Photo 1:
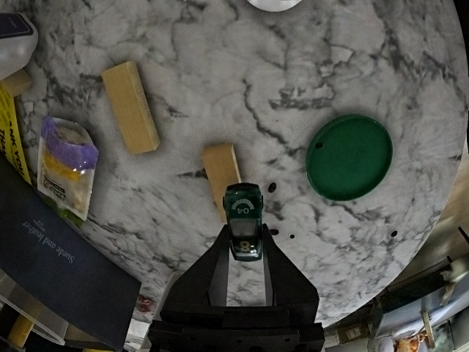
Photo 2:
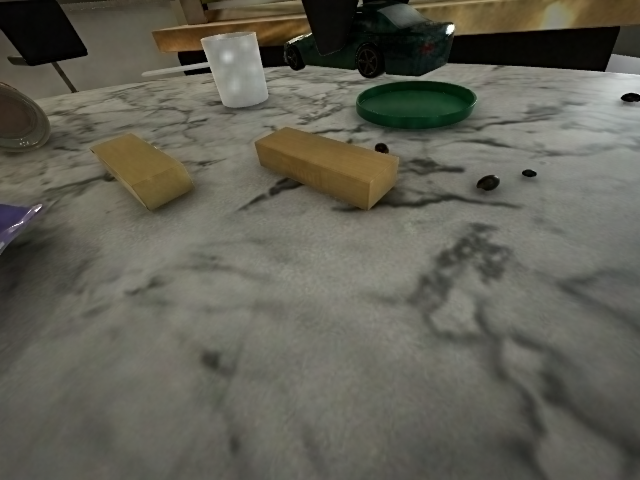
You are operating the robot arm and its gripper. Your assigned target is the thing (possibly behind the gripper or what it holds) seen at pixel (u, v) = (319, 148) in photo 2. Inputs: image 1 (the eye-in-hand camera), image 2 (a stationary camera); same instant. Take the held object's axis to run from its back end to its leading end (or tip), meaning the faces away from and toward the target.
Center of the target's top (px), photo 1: (226, 190)
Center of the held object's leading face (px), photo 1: (245, 217)
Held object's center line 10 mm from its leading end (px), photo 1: (244, 226)
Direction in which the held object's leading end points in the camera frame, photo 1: [0.05, -0.53, 0.85]
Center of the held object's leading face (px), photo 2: (345, 67)
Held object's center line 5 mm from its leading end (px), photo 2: (345, 52)
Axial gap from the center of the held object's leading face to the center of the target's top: 30.9 mm
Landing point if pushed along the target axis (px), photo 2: (346, 139)
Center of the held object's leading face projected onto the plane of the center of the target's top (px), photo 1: (245, 192)
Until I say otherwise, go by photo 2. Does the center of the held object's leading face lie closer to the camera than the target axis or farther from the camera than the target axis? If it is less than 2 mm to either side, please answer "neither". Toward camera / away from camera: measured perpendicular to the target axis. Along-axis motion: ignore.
Farther
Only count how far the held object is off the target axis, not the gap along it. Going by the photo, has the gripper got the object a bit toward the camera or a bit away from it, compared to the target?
A bit away from the camera, 8.8 mm.
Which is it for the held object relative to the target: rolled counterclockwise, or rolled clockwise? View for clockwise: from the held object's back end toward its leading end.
Clockwise
